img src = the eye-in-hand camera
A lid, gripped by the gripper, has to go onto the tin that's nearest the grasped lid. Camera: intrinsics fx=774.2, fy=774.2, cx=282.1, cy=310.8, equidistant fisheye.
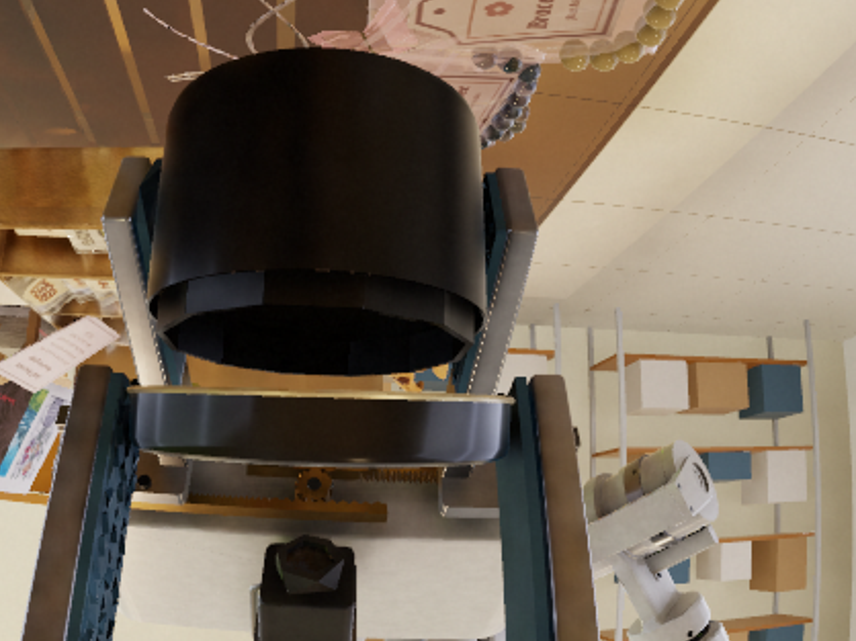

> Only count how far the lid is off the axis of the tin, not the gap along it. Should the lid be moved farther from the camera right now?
Yes
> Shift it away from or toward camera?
Away
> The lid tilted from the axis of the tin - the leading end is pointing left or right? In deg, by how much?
left, 0.9°
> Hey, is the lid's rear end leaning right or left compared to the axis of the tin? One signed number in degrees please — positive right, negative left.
0.9
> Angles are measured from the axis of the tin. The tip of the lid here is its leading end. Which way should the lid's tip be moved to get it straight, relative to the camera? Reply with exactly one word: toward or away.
away
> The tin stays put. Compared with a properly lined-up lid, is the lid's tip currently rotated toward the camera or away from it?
The tip is rotated 7.7° toward the camera.
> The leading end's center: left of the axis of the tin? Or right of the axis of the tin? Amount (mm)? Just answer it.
right, 1.5 mm
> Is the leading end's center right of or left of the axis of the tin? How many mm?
right, 1.5 mm
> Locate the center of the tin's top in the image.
[314, 347]
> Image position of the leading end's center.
[320, 395]
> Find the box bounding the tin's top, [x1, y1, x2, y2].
[159, 304, 474, 377]
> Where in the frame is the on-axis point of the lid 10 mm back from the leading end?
[319, 452]
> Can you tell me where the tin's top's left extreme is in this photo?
[158, 340]
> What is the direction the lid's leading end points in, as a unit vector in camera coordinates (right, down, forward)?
[0.03, -0.99, 0.13]
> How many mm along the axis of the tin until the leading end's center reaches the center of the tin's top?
10.1 mm
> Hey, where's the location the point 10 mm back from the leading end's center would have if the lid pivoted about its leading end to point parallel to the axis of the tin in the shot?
[318, 452]
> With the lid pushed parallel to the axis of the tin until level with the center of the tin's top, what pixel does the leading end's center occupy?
[323, 338]
